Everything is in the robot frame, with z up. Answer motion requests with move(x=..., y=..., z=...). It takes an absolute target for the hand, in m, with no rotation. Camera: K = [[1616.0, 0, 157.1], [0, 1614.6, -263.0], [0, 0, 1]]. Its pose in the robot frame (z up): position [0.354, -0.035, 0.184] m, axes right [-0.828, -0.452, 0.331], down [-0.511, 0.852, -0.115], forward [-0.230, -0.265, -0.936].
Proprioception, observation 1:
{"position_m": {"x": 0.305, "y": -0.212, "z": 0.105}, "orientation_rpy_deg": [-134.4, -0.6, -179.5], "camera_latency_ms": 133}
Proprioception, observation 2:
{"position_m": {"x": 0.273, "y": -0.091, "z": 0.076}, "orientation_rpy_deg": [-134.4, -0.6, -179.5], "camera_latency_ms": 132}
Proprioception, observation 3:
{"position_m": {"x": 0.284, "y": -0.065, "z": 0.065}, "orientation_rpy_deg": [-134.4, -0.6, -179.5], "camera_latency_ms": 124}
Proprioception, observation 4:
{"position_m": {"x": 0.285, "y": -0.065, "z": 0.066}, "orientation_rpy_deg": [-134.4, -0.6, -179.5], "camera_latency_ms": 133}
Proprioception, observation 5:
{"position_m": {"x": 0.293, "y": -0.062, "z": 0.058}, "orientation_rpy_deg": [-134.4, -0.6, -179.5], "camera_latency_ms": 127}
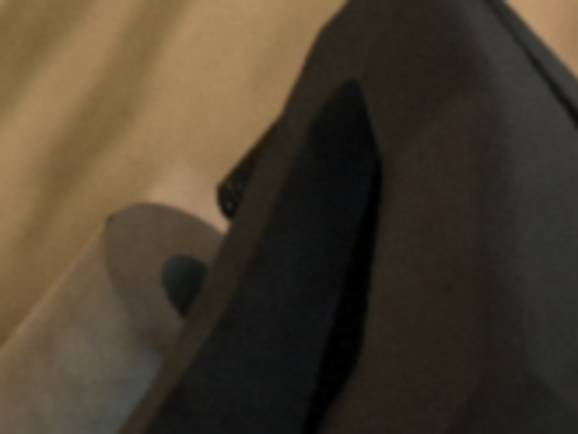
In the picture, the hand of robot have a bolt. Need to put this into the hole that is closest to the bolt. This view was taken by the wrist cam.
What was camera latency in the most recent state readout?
127 ms

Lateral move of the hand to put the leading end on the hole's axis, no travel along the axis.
move(x=0.294, y=-0.058, z=0.064)

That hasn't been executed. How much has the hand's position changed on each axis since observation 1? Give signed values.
{"x": -0.012, "y": 0.150, "z": -0.047}
